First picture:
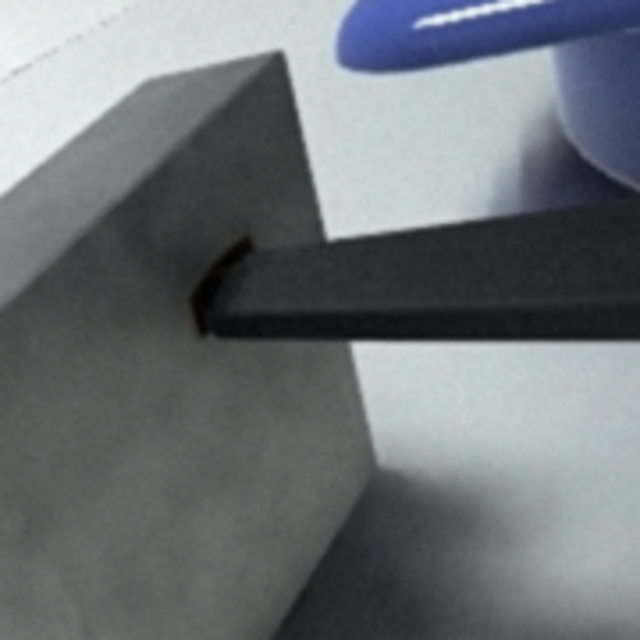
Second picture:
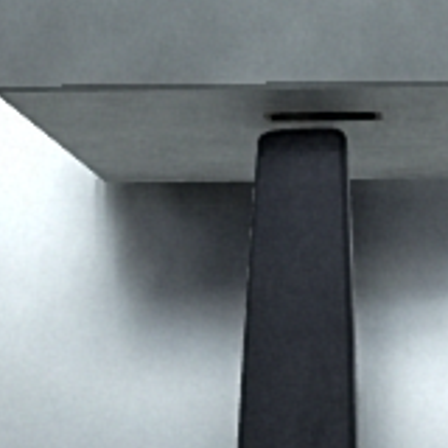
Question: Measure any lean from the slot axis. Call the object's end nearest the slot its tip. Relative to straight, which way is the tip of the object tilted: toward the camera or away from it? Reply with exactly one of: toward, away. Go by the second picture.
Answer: away
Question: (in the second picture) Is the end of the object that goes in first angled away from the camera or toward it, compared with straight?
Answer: away
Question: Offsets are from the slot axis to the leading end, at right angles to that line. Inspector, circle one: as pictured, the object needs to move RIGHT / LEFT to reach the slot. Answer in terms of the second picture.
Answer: Right
